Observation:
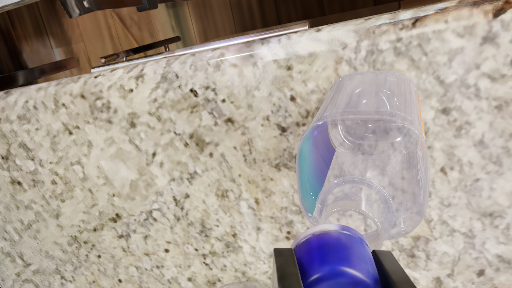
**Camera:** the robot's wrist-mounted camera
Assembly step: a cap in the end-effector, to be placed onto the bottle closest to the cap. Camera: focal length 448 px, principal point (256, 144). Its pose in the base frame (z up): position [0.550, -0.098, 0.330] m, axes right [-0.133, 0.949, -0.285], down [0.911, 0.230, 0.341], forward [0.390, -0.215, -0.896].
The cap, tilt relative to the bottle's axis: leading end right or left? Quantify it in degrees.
17.2° left

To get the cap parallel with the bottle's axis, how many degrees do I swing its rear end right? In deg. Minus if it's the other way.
-17.2

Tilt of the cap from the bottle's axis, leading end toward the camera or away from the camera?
toward

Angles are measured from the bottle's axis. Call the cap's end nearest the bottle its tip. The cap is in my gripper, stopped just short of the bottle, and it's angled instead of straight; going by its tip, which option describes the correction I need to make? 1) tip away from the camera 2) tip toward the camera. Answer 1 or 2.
1

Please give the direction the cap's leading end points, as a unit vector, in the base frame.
[-0.07, -0.30, -0.95]

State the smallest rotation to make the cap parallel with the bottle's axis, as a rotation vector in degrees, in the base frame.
[17, -4, 0]

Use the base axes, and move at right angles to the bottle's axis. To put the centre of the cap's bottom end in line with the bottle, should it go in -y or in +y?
+y

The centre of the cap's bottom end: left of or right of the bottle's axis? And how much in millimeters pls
6.1 mm left

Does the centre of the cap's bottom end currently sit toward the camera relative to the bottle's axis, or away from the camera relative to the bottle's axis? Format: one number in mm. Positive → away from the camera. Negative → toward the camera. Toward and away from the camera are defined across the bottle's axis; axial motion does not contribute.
4.9

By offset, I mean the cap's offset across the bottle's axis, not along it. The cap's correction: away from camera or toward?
Toward the camera.

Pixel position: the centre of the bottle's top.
(350, 235)

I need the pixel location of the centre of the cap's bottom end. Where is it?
(328, 256)

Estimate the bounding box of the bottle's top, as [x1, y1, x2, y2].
[317, 206, 383, 263]

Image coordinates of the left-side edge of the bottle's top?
(317, 227)

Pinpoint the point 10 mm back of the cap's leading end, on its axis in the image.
(332, 275)

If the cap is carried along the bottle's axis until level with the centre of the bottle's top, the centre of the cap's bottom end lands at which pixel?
(332, 242)

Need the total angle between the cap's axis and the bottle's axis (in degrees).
17.7
